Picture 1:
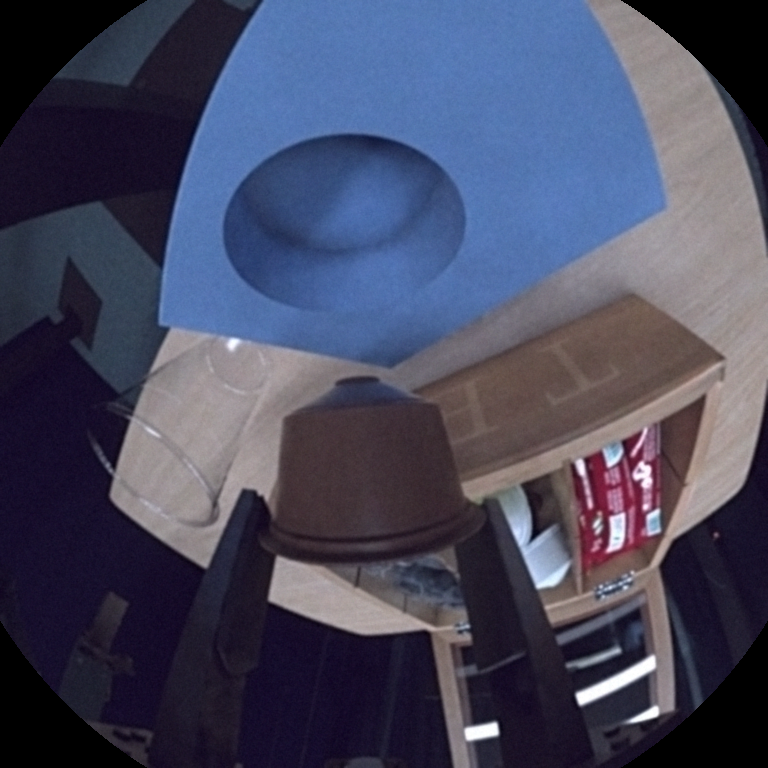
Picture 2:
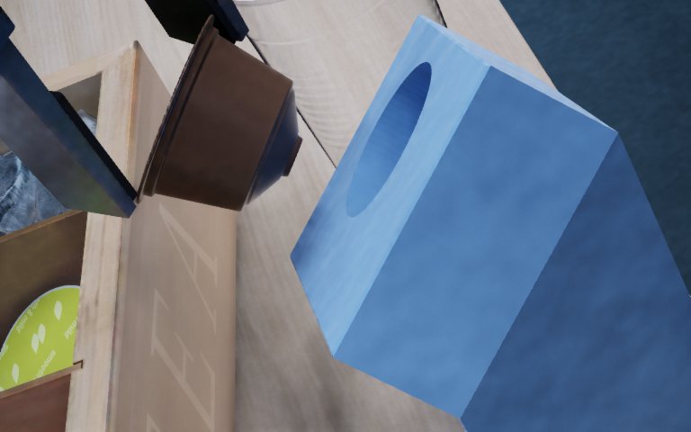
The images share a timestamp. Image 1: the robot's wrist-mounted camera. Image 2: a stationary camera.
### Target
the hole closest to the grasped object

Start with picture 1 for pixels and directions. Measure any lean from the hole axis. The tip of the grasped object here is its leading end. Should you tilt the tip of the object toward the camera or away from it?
away

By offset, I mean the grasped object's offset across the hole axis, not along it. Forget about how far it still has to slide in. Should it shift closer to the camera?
Yes

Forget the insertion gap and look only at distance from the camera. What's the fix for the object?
Move it toward the camera.

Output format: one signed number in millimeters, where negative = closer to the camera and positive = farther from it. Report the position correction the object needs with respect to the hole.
-30.8
